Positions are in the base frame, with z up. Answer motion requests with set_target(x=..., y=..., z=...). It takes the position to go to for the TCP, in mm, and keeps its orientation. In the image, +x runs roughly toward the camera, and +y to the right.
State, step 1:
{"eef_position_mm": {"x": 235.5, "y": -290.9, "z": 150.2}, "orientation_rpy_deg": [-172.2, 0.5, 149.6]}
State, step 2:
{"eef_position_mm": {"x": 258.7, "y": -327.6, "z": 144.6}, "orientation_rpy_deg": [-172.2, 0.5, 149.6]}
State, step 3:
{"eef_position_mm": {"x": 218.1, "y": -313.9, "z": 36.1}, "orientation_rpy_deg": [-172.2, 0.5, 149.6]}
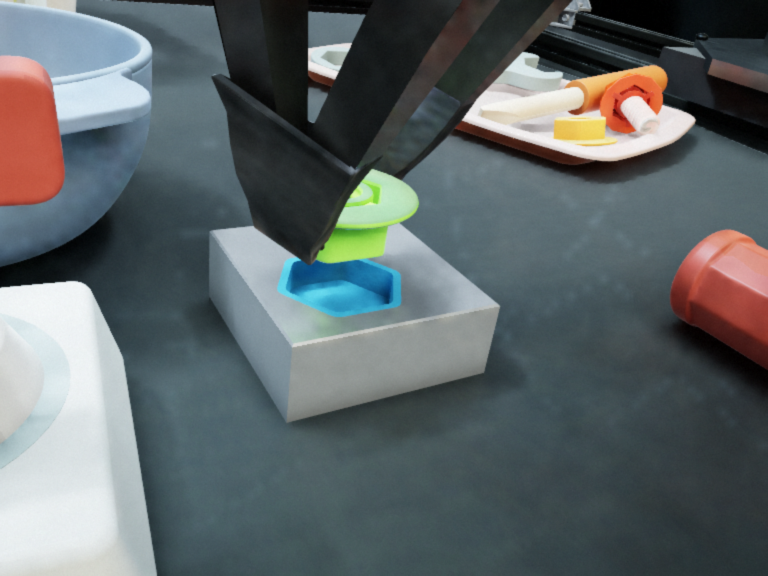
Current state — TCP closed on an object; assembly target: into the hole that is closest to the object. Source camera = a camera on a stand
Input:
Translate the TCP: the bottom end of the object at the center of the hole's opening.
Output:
set_target(x=217.7, y=-310.6, z=24.7)
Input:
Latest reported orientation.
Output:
[-172.2, 0.5, 149.6]
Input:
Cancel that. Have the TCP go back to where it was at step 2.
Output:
set_target(x=258.7, y=-327.6, z=144.6)
